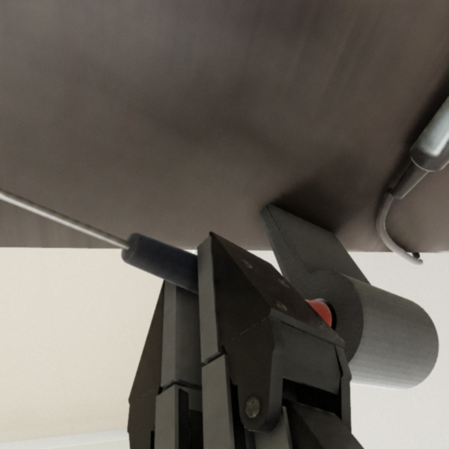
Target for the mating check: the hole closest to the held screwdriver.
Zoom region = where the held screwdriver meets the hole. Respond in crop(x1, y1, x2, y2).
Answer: crop(280, 290, 380, 390)
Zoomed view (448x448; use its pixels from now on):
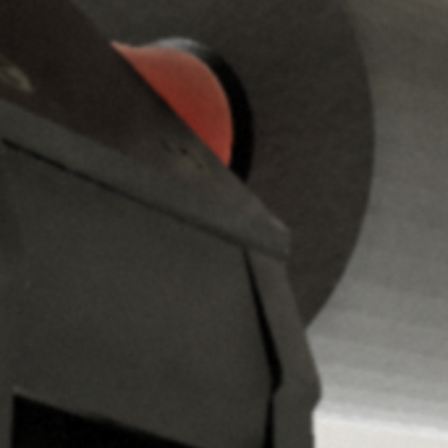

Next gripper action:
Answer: Swing the held screwdriver's back end 5° down in the image, pivoting on its leading end. Move the held screwdriver 0.0055 m farther from the camera. Then guide it straight in.

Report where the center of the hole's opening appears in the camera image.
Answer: [166, 142]

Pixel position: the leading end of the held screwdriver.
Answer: [155, 145]

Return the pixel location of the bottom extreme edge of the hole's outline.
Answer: [145, 248]

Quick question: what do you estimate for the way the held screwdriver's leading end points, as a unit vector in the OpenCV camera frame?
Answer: [0.75, 0.39, 0.54]

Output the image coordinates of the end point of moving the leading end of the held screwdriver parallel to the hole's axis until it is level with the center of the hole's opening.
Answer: [214, 161]

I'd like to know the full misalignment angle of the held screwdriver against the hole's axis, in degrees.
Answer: 5°
